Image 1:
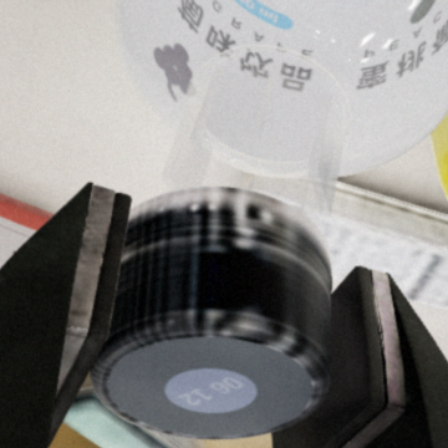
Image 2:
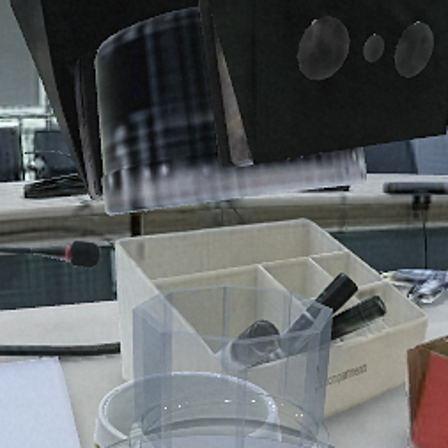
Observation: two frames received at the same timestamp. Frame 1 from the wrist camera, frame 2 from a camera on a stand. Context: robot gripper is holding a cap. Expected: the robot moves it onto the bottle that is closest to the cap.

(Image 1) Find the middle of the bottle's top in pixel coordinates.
(245, 196)

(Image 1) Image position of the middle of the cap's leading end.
(216, 262)

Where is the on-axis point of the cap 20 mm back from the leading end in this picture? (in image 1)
(210, 389)

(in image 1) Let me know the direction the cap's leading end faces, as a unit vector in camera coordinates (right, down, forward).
[-0.01, -0.78, 0.62]

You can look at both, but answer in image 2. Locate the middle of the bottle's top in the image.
(234, 308)

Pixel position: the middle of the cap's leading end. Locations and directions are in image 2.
(236, 198)

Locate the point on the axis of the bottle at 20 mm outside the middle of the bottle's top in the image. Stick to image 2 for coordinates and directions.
(237, 153)

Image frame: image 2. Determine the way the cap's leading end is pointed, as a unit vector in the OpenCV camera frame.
[0.13, 0.98, 0.13]

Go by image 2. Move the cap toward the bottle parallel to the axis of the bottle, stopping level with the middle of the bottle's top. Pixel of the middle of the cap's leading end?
(234, 313)

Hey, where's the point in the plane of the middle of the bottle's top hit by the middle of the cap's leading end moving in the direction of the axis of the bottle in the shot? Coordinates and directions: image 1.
(237, 187)

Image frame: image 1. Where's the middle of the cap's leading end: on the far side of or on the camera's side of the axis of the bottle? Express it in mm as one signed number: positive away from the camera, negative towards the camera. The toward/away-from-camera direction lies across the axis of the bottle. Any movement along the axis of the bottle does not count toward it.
-1.6

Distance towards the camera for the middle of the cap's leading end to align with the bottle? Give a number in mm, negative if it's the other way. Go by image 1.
-1.6

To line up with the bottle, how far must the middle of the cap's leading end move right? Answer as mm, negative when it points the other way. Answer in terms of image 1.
1.5

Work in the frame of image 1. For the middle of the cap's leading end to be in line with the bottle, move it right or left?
Right

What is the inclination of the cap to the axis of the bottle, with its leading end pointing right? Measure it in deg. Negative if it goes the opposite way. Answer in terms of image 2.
8.2

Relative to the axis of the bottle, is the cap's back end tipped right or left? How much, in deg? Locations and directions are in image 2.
Left, 8.2°
